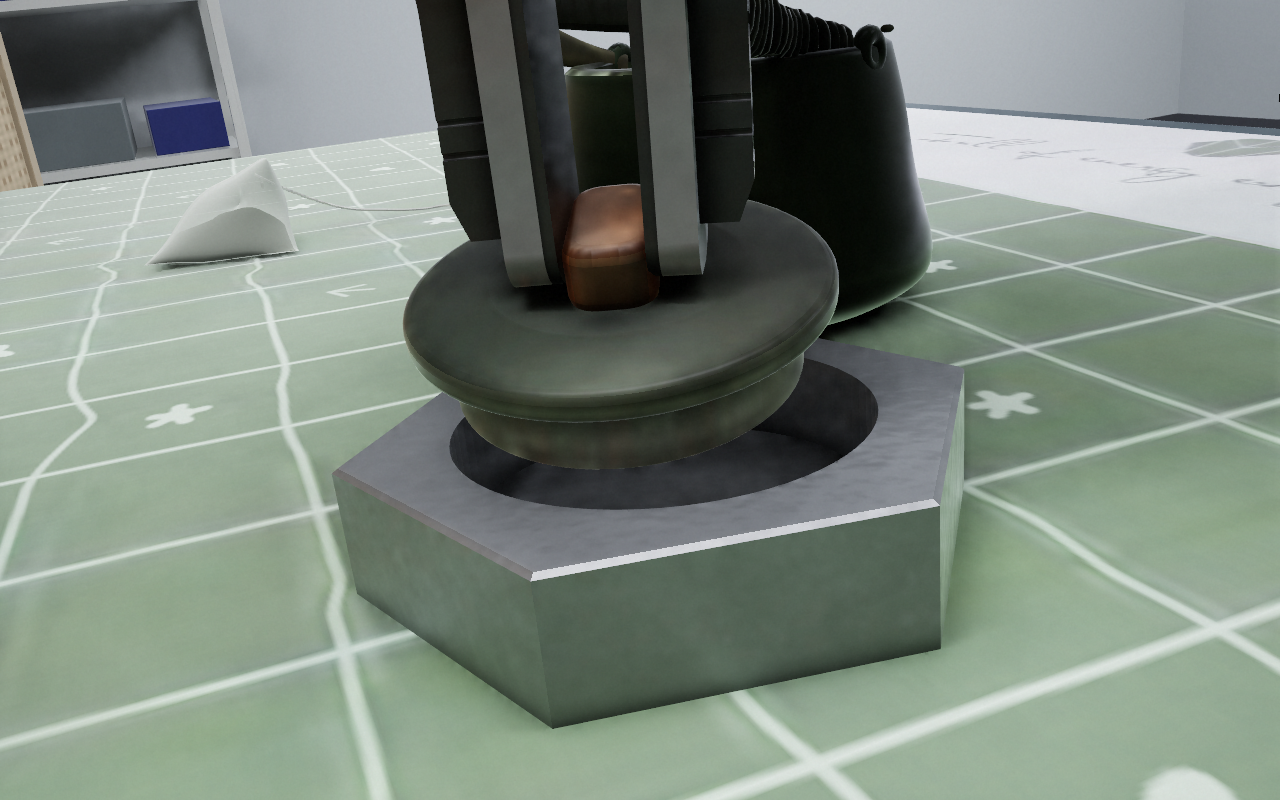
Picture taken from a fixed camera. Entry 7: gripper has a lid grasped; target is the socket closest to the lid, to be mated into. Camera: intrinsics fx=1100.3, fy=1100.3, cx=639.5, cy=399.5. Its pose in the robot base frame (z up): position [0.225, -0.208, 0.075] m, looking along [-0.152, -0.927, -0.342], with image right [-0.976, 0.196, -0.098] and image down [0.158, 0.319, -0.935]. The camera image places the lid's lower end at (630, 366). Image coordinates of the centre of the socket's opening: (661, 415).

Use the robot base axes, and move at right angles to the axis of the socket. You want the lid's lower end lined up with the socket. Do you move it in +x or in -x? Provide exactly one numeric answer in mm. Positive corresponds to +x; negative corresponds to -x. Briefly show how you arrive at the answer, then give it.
Move right ≈ 3.8 mm, along [-0.99, 0.17, 0.00]
Move away from the camera ≈ -2.9 mm, along [-0.17, -0.99, 0.00]
x: 3.8 × -0.99 + -2.9 × -0.17 = -3.3 mm
=> -3.3
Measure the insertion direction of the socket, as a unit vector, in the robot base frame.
[0.00, 0.00, -1.00]
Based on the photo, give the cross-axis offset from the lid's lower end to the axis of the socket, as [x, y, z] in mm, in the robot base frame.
[-3.2, 3.5, 0.0]
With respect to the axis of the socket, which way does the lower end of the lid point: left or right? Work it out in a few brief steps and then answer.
Lower end at (630, 366)
20 mm back along its center line: (611, 238)
If it were straight, that would be at (615, 227)
The difference has a component of 4.1 px left
At about 7.44 px/mm, that's 4.1 / 7.44 = 0.6 mm
Its back end leans asin(0.6 / 20) = 2° that way, so its lower end points right
=> right
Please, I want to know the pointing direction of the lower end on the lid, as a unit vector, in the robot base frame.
[-0.06, -0.22, -0.97]
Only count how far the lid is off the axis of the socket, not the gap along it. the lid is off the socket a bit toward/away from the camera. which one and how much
away, 2.9 mm
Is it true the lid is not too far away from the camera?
No
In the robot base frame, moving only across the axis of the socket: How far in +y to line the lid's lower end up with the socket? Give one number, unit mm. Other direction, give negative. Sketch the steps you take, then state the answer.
Move right ≈ 3.8 mm, along [-0.99, 0.17, 0.00]
Move away from the camera ≈ -2.9 mm, along [-0.17, -0.99, 0.00]
y: 3.8 × 0.17 + -2.9 × -0.99 = 3.5 mm
=> 3.5
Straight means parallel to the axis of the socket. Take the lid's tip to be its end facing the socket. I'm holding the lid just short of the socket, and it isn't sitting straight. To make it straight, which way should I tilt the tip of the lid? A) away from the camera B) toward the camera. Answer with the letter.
B
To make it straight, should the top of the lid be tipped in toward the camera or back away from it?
It should be tipped 13 degrees back away from the camera.
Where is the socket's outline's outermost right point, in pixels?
(872, 393)
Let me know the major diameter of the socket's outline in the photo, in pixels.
429
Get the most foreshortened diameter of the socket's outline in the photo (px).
156
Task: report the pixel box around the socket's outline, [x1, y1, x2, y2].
[449, 348, 877, 509]
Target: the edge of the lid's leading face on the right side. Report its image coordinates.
(801, 344)
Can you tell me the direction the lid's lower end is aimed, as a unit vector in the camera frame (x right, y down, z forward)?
[0.12, 0.83, 0.54]
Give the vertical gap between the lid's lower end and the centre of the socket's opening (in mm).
6.8
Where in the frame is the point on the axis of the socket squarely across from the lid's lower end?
(657, 370)
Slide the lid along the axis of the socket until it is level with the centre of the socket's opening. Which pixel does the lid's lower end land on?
(634, 410)
